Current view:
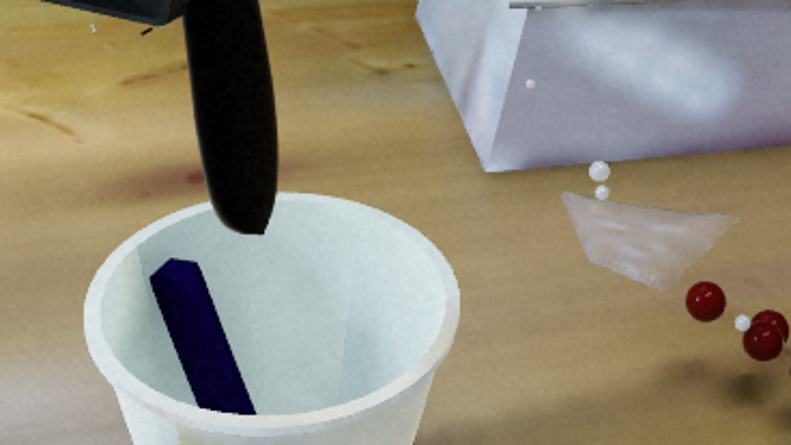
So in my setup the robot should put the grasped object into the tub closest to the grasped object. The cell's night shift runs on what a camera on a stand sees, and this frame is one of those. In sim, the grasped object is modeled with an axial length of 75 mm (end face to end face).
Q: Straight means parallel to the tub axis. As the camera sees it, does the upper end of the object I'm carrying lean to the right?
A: No

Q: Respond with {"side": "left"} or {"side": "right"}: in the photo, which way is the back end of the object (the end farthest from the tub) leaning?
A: {"side": "left"}

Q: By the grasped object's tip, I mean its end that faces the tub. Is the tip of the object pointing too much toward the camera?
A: No

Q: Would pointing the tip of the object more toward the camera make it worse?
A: No

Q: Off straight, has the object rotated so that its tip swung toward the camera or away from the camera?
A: Away from the camera

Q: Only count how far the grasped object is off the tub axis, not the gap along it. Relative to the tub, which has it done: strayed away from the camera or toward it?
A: toward

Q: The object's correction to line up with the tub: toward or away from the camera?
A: Away

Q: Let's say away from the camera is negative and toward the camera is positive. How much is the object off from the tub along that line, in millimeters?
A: +28.8 mm

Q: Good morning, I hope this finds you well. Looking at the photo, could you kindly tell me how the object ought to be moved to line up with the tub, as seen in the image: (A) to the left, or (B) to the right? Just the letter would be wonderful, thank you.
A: B

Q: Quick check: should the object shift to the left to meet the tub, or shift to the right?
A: It should shift to the right.
